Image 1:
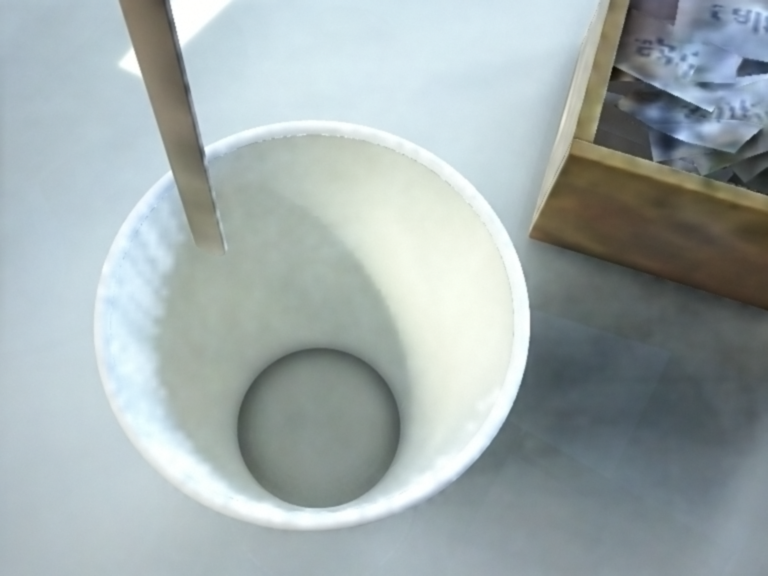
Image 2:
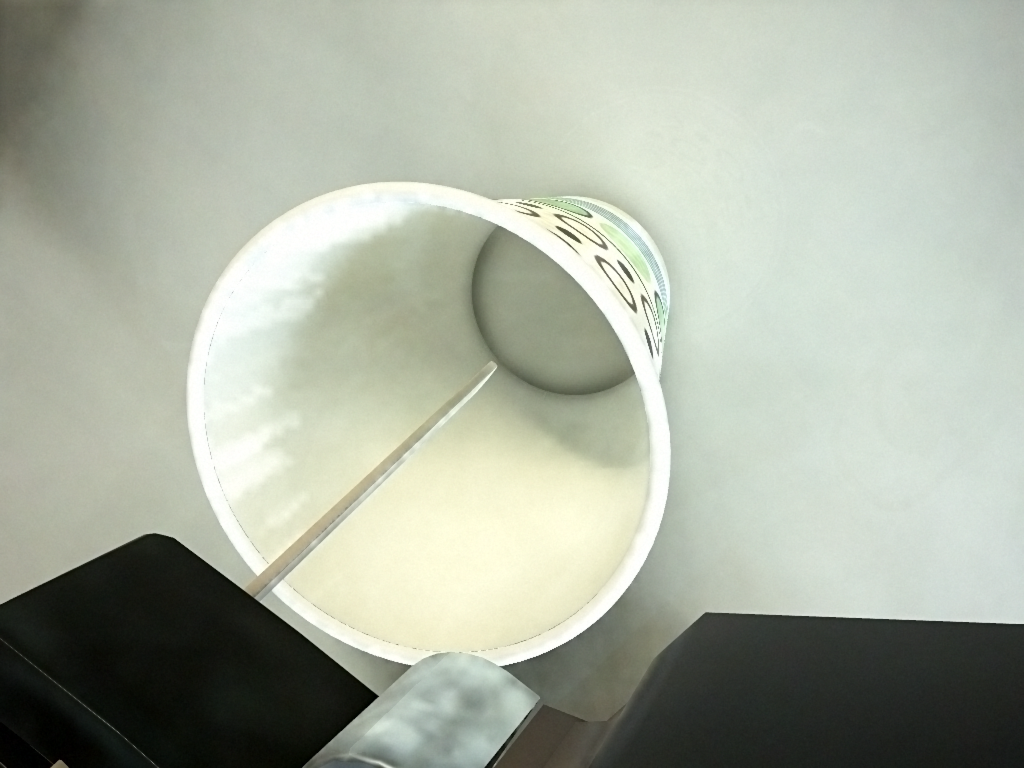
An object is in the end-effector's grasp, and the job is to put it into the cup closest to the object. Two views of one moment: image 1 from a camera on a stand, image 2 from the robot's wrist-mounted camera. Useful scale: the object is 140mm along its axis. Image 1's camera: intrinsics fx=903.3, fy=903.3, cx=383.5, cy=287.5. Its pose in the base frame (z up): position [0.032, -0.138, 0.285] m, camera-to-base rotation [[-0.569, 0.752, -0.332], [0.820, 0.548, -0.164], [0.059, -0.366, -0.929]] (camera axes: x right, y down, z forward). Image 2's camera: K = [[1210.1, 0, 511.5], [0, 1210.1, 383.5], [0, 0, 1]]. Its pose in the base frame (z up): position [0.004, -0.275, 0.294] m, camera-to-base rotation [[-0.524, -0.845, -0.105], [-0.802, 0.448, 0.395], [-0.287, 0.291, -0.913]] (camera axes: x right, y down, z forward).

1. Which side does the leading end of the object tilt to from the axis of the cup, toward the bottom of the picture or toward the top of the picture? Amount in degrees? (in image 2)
0°
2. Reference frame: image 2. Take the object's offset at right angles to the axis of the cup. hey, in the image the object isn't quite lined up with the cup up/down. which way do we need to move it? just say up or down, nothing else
down
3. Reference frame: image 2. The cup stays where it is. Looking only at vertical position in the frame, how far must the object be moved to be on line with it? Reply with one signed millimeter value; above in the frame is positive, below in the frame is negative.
-16 mm
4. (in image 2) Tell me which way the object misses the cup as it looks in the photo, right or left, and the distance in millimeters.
Right, 16 millimeters
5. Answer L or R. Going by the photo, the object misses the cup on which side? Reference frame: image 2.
R
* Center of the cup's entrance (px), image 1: [315, 305]
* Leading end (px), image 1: [212, 251]
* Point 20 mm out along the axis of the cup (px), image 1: [313, 267]
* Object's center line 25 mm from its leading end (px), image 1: [196, 192]
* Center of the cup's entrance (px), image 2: [411, 442]
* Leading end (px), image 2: [487, 372]
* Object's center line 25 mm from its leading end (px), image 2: [432, 425]
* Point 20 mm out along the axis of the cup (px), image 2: [364, 486]
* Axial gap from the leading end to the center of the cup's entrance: 0.006 m
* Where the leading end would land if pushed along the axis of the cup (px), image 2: [499, 362]
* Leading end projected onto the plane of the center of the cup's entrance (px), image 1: [216, 264]
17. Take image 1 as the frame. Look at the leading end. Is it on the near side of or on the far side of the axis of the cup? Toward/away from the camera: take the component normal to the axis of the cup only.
Far side
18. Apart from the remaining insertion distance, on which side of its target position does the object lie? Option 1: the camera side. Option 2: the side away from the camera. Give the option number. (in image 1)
2
